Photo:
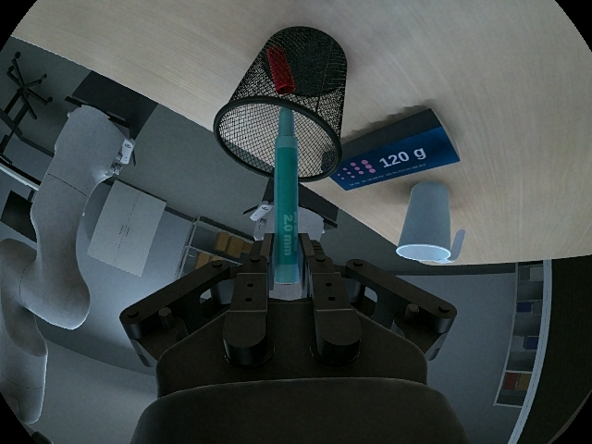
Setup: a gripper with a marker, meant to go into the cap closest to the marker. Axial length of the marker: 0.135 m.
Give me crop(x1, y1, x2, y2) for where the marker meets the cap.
crop(240, 30, 340, 130)
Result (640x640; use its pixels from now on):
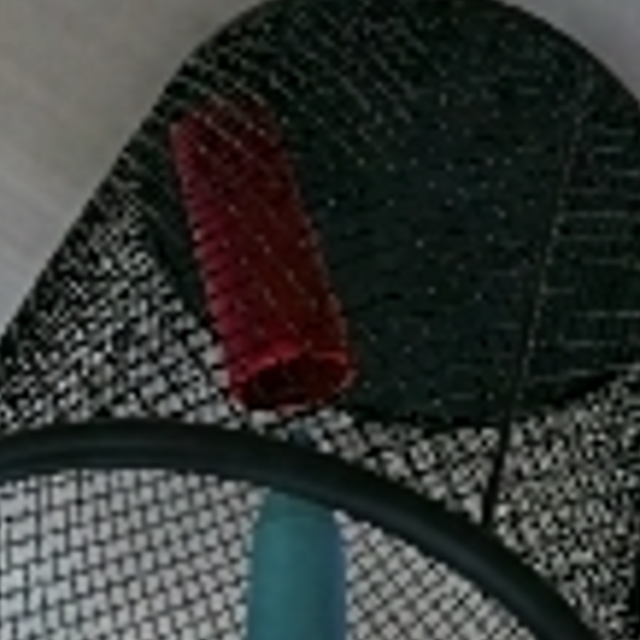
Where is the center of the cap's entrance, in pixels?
[294, 383]
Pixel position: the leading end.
[298, 432]
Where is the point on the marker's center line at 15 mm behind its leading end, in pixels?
[297, 539]
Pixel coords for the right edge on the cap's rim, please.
[348, 370]
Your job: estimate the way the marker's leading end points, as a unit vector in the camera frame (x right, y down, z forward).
[-0.01, -1.00, 0.03]
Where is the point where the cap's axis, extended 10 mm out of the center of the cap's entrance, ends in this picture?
[312, 450]
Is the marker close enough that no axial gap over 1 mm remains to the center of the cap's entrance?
No
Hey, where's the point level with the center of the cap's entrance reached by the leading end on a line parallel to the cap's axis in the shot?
[277, 355]
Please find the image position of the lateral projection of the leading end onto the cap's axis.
[314, 457]
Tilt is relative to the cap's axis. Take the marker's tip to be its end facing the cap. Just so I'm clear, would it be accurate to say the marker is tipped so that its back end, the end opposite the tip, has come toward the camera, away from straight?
Yes
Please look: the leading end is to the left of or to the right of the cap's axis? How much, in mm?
1.1 mm left
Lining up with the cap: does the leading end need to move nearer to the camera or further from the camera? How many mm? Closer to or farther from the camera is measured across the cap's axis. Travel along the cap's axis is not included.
8.9 mm further
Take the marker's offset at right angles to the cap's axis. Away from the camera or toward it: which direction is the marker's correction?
Away from the camera.
